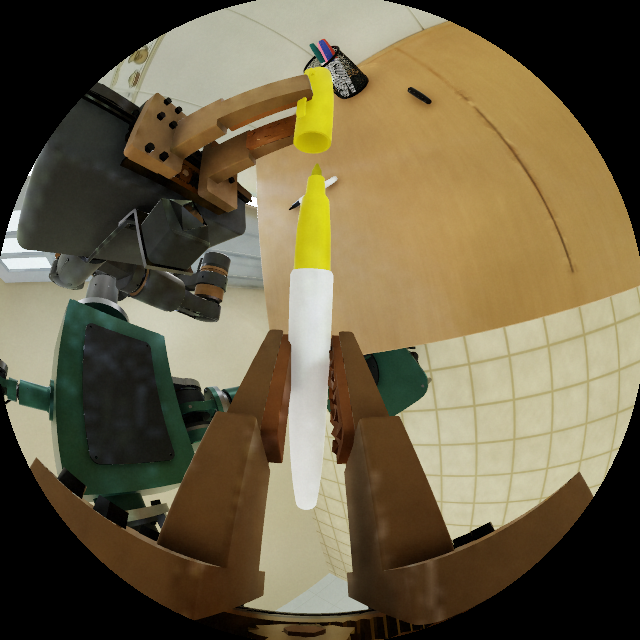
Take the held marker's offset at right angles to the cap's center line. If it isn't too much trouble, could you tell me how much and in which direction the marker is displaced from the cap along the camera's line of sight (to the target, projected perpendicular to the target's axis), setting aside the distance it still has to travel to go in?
2 mm toward the camera
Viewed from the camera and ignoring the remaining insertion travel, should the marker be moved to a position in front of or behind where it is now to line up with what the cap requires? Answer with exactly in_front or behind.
behind
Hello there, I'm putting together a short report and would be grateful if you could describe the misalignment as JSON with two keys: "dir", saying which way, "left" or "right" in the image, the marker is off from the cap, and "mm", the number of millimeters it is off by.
{"dir": "right", "mm": 2}
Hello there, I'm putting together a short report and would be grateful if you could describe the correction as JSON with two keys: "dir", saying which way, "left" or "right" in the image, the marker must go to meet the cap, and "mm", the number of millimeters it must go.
{"dir": "left", "mm": 2}
